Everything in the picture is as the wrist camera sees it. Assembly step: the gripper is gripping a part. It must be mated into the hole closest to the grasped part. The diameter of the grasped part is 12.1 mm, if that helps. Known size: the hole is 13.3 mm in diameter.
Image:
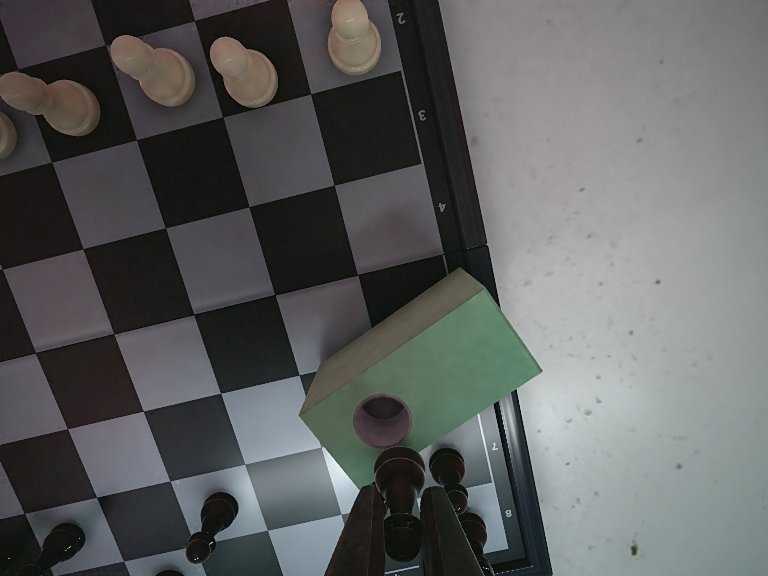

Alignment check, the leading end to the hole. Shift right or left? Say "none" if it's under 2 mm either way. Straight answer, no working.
left
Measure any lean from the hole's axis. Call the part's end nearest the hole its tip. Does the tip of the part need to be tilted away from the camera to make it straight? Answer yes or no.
yes
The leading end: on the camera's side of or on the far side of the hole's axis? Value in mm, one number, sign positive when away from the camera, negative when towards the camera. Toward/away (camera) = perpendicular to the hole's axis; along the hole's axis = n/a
8.3
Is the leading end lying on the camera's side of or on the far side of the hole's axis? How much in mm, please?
far side, 8.3 mm
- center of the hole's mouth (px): [382, 421]
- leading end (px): [399, 465]
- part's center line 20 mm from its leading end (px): [402, 544]
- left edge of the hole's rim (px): [355, 421]
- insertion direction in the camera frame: [0.00, -0.18, 0.98]
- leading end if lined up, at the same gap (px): [382, 433]
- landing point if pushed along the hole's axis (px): [398, 451]
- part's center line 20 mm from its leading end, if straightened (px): [402, 526]
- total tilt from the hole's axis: 12°
